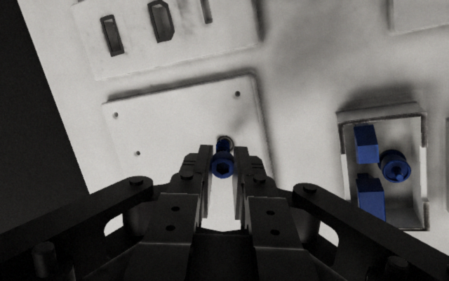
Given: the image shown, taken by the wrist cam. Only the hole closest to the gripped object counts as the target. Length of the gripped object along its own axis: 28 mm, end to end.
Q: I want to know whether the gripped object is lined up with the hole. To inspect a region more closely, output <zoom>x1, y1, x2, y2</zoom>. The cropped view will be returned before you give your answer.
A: <zoom>170, 100, 270, 200</zoom>
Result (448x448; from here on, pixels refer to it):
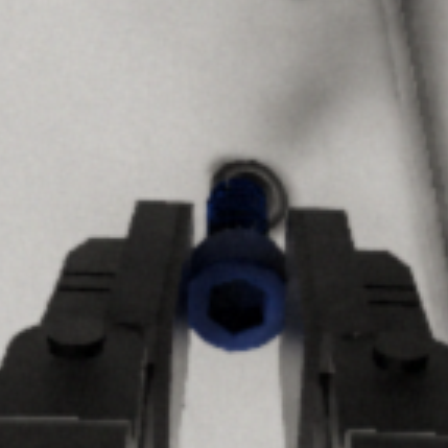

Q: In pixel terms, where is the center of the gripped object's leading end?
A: (237, 202)

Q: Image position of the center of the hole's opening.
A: (247, 197)

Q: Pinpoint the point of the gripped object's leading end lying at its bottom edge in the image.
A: (237, 230)

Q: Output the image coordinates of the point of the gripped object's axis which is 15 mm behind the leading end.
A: (237, 254)

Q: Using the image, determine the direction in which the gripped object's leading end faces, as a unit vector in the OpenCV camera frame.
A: [-0.01, -0.41, 0.91]

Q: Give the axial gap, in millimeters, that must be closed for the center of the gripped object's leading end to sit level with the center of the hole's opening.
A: 9.6 mm

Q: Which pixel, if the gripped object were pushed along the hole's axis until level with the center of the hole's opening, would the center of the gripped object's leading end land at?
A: (258, 179)

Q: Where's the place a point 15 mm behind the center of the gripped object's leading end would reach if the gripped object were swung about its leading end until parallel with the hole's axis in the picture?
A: (200, 243)

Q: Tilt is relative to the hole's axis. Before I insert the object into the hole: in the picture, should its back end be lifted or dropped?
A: Lifted

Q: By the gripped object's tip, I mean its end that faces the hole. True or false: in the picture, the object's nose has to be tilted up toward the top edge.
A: False

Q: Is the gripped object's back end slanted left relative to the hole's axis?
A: No

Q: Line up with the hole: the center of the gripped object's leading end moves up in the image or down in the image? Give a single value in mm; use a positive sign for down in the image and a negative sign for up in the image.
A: +2.9

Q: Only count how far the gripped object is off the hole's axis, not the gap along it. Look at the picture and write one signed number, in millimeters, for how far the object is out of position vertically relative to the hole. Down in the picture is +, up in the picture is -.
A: -2.9 mm
